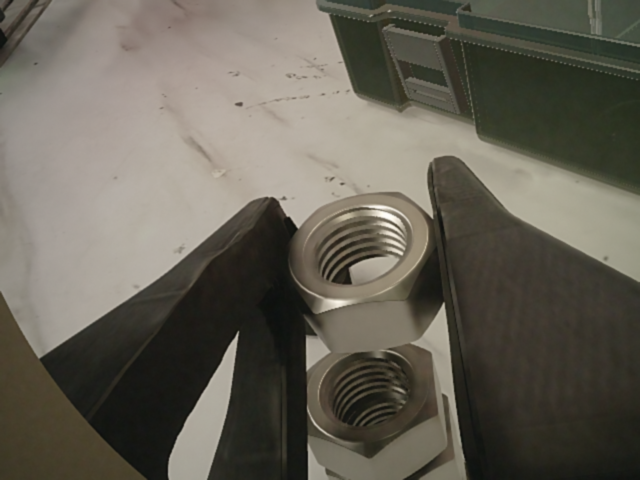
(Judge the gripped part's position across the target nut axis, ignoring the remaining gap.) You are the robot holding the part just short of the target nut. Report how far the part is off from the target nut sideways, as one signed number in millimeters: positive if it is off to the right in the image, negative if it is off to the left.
+7 mm
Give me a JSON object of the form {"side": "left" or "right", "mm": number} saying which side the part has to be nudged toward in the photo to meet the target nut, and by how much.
{"side": "left", "mm": 7}
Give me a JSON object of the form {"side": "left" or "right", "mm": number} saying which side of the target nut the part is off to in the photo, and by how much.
{"side": "right", "mm": 7}
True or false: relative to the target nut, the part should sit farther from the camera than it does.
False
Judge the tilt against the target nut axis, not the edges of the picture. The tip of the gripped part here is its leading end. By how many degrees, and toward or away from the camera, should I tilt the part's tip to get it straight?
4 degrees, toward the camera.
